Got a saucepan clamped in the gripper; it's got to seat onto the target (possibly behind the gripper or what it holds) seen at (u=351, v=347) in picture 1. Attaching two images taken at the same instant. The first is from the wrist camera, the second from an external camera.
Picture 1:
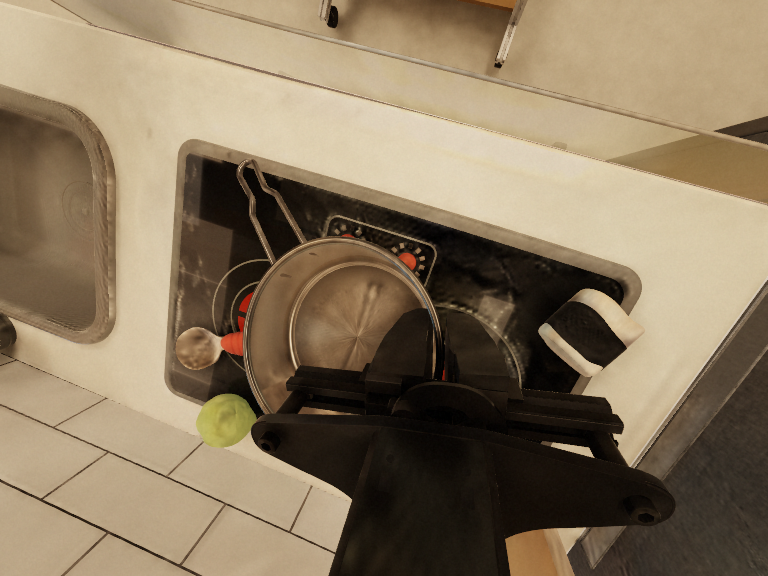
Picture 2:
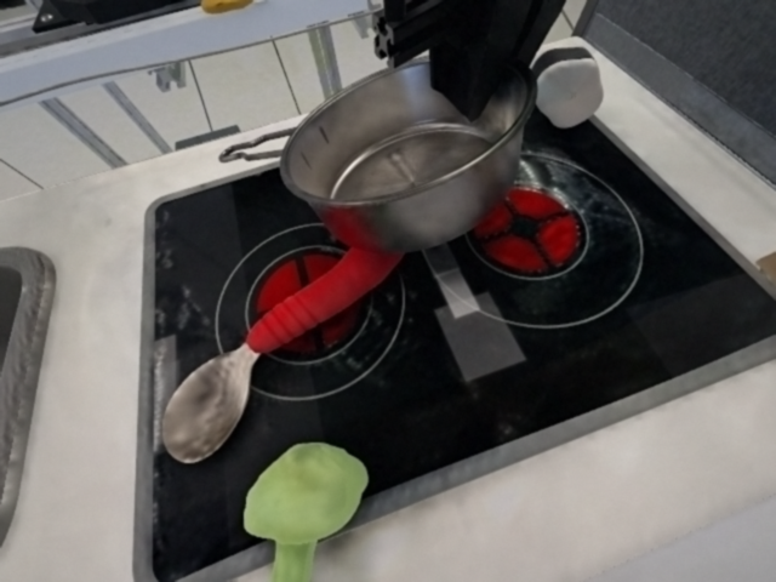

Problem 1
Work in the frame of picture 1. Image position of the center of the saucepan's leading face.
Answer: (358, 336)
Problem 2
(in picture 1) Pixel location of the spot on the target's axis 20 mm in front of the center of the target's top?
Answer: (341, 362)
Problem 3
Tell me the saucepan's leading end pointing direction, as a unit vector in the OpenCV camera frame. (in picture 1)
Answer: [0.27, 0.02, 0.96]
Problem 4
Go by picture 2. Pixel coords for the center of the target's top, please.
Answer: (418, 252)
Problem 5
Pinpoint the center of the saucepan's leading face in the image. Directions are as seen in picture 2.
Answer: (413, 183)
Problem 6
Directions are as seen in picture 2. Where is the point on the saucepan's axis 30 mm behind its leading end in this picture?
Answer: (395, 118)
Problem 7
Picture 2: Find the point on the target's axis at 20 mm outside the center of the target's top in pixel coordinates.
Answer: (418, 228)
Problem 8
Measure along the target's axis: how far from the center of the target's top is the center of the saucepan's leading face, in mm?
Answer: 24.3 mm
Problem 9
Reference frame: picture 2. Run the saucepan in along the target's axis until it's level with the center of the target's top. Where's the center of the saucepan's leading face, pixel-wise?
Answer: (412, 217)
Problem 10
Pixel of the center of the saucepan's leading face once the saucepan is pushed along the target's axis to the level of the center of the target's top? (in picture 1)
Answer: (368, 321)
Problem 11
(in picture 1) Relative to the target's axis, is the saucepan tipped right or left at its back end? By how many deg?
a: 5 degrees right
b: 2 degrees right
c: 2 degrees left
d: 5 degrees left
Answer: d
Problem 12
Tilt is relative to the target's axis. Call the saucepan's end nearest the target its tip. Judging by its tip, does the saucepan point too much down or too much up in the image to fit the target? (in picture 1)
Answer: down
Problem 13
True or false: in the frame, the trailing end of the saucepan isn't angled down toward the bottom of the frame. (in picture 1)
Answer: True
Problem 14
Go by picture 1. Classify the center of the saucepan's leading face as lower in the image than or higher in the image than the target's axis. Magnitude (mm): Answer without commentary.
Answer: Higher, 19.2 mm
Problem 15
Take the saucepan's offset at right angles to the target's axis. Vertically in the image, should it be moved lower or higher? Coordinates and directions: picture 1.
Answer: Lower
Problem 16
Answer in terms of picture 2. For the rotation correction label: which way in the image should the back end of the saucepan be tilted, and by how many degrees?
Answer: Right, 14°
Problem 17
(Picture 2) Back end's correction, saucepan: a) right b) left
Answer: a
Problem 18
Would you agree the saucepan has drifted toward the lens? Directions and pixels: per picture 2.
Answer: No
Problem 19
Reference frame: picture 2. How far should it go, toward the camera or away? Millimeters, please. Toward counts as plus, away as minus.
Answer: +22.2 mm
